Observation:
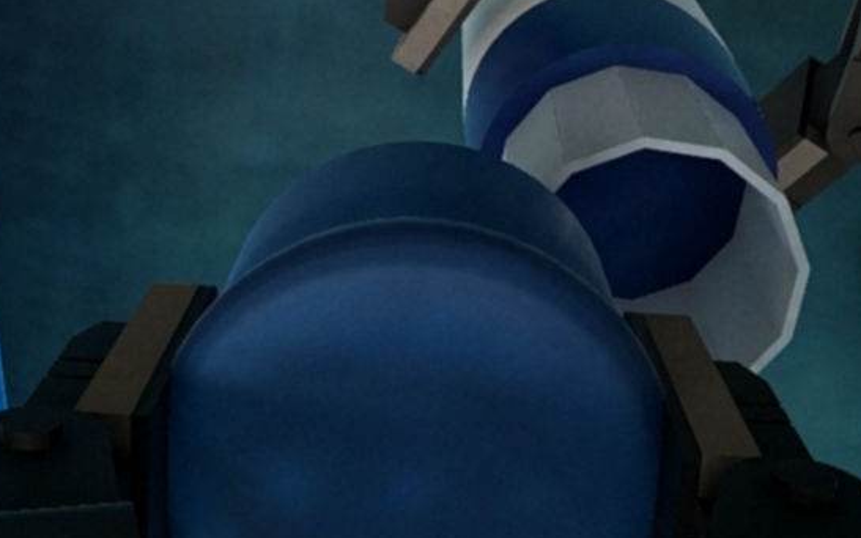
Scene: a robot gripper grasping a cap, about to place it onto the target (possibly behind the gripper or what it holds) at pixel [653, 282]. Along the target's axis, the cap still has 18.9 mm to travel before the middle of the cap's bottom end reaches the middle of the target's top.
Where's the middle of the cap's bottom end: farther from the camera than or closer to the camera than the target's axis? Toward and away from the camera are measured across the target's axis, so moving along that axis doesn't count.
Closer
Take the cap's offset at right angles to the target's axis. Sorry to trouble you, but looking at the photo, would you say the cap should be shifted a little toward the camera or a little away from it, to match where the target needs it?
away
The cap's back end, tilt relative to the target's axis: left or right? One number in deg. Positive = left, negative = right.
-1
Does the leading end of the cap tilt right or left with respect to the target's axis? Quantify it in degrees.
Left, 1 degree
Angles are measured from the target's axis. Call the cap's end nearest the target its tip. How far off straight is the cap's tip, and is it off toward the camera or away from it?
2°, away from the camera
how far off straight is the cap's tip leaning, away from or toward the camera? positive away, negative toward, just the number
+2°
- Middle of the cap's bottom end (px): (417, 324)
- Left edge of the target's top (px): (500, 298)
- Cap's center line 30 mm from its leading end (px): (412, 449)
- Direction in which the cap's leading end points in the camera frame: [0.06, -0.30, 0.95]
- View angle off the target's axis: 25 degrees
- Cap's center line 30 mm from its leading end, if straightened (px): (407, 457)
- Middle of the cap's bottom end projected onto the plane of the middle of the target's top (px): (422, 262)
